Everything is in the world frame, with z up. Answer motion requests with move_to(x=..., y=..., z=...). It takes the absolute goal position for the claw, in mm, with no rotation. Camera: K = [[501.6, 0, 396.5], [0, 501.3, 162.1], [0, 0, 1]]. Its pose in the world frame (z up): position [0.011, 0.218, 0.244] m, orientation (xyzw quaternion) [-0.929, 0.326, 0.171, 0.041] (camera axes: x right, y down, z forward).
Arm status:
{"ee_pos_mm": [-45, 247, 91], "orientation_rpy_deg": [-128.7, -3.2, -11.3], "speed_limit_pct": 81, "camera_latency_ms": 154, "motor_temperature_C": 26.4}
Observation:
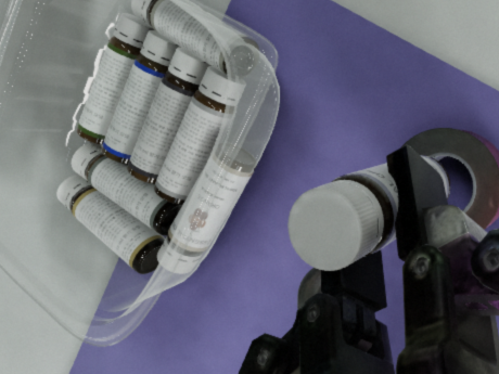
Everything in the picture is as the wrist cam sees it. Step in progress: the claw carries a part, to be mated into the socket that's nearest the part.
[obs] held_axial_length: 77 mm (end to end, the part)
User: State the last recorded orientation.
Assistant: [-128.7, -3.2, -11.3]
